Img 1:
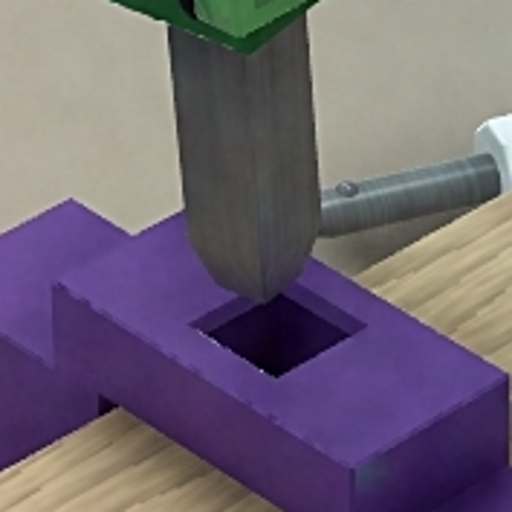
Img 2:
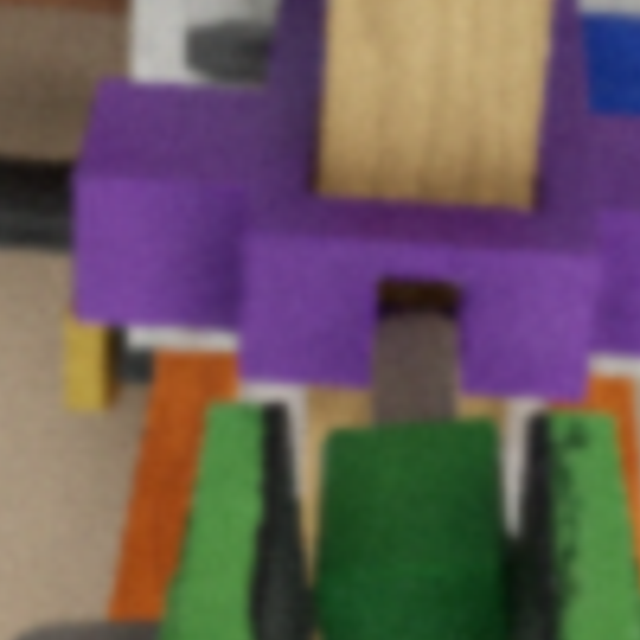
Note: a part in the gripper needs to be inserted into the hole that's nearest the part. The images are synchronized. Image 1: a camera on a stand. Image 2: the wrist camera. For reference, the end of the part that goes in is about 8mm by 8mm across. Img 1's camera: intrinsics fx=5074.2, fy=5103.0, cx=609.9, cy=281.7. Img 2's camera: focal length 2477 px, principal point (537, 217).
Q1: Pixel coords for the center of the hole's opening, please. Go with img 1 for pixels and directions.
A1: (278, 325)
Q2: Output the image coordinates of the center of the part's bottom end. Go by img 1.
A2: (259, 281)
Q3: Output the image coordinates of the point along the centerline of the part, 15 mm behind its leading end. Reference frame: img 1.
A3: (246, 127)
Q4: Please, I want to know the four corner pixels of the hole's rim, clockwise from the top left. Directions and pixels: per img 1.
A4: (196, 324), (280, 278), (359, 325), (275, 373)
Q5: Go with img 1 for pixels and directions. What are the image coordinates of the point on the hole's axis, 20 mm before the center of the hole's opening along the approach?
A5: (274, 118)
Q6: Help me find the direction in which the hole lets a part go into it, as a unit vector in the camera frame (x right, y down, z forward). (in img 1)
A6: [-0.02, 0.82, 0.58]
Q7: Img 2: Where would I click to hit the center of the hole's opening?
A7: (417, 320)
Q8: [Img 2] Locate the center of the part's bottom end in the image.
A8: (416, 333)
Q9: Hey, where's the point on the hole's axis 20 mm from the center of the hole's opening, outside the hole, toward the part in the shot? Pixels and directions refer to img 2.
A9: (413, 435)
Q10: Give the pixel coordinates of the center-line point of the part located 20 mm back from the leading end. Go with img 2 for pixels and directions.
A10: (417, 441)
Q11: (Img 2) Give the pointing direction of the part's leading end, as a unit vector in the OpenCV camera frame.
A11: [-0.05, -0.46, 0.89]
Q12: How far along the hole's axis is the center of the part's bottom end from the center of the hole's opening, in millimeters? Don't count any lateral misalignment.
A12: 5.5 mm
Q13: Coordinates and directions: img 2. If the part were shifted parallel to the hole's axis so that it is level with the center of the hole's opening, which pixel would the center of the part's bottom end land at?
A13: (417, 303)
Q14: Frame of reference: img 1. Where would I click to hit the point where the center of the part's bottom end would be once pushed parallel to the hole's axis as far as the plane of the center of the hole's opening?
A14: (260, 336)
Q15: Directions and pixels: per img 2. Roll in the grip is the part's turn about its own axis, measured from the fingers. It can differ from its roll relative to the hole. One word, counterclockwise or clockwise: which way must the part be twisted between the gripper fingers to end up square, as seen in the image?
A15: clockwise
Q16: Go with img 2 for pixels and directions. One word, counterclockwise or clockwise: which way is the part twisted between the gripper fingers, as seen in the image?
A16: counterclockwise
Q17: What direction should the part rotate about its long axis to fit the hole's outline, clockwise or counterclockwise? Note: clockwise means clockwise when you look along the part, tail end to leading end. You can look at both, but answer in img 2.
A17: clockwise
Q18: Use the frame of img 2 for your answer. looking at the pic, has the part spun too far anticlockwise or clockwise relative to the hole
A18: anticlockwise
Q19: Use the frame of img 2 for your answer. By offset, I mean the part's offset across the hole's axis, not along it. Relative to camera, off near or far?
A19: Near
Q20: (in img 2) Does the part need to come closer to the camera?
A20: No.
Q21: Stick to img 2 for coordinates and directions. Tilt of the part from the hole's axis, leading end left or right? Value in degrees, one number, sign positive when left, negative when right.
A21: 1
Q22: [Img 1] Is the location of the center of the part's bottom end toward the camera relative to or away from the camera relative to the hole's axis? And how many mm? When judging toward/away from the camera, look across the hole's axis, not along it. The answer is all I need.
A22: toward, 1.5 mm
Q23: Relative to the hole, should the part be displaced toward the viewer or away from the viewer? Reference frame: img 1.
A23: Away from the viewer
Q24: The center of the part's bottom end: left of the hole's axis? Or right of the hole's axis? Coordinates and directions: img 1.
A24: left
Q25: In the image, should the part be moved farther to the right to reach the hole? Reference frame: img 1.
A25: Yes
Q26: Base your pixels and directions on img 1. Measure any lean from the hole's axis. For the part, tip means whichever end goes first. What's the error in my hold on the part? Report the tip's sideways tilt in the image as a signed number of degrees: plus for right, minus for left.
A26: 3°
